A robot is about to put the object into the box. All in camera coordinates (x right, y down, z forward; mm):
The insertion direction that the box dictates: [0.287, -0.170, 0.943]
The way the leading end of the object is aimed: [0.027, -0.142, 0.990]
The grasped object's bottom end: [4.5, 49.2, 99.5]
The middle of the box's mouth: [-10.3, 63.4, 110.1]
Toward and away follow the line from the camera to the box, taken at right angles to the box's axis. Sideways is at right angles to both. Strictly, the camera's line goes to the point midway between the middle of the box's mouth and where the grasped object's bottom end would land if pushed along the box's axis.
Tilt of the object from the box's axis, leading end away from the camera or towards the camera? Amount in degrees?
8° away
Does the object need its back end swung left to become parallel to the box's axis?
yes
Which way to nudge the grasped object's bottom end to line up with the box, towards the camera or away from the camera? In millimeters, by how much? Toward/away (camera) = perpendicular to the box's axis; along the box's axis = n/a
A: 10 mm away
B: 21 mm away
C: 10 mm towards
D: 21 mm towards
B
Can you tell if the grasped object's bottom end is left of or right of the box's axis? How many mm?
9 mm right
